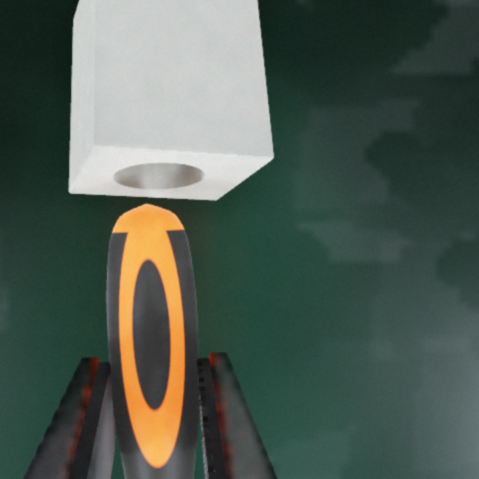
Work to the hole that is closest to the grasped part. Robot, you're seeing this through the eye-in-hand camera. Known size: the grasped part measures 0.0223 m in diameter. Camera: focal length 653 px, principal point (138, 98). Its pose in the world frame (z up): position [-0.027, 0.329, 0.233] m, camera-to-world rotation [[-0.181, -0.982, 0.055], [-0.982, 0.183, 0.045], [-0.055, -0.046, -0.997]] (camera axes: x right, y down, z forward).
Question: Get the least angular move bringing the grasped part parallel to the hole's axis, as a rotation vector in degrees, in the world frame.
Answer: [1, 12, -1]
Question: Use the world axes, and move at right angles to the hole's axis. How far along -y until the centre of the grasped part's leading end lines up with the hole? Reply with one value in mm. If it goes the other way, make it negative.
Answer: 3.5
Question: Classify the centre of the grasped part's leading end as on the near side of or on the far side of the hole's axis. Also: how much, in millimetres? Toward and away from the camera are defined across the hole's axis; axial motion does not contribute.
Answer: 2.8 mm to the far side
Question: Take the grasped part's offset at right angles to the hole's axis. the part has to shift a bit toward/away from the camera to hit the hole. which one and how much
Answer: toward, 2.8 mm
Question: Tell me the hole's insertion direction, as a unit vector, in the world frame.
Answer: [0.93, -0.13, -0.35]
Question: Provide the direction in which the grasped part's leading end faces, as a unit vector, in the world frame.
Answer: [0.98, -0.13, -0.15]
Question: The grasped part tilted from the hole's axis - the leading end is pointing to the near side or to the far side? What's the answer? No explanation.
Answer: Near side
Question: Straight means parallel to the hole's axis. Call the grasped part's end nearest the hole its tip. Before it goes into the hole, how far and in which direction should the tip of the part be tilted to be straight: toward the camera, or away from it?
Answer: 12° away from the camera
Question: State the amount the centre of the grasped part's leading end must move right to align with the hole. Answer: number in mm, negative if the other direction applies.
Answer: 3.3
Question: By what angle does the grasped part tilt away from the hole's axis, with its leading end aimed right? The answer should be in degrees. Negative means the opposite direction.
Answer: -1
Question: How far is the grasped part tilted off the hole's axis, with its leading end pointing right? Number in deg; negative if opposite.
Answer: -1
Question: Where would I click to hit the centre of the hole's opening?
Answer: (158, 176)
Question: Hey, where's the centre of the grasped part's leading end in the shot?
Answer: (146, 203)
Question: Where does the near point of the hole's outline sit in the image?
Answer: (159, 162)
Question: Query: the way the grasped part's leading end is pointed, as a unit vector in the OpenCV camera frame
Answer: [-0.04, -0.98, 0.20]
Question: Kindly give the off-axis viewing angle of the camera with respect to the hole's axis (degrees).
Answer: 73
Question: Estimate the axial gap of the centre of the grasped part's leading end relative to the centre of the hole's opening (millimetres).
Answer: 6.1
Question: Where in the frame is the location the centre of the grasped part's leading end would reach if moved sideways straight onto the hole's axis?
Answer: (159, 200)
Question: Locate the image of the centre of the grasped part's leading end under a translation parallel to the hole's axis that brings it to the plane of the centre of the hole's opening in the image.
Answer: (146, 180)
